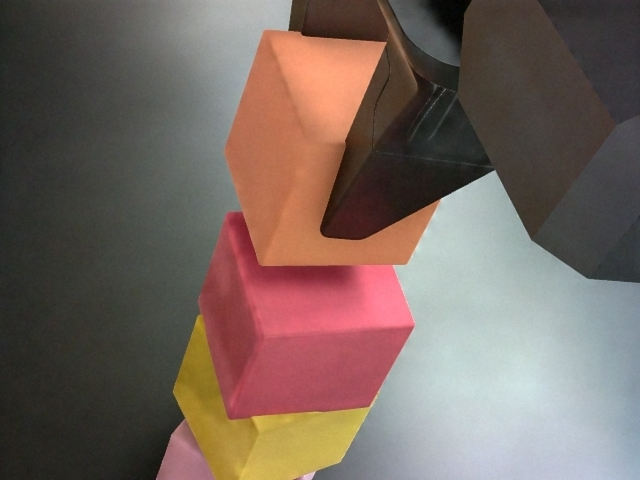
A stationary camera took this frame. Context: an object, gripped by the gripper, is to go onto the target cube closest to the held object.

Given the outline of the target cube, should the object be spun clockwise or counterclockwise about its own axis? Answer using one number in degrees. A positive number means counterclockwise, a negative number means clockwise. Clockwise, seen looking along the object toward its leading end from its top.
1

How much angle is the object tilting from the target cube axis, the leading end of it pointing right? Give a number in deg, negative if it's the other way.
-1

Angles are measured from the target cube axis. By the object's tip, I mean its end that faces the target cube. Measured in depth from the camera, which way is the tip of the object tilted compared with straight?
Toward the camera

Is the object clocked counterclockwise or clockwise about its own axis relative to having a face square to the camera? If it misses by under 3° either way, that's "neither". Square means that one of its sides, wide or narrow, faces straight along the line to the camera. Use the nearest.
Counterclockwise

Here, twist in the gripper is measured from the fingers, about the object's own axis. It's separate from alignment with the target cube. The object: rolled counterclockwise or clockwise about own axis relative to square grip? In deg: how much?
0°

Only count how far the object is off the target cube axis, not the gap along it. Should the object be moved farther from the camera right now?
No

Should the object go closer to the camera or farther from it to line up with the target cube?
Closer
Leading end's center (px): (313, 208)
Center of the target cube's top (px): (320, 267)
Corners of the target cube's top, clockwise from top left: (224, 209), (372, 205), (418, 326), (260, 337)
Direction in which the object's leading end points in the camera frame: [-0.30, 0.68, 0.67]
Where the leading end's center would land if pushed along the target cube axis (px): (303, 233)
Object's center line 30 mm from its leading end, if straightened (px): (352, 111)
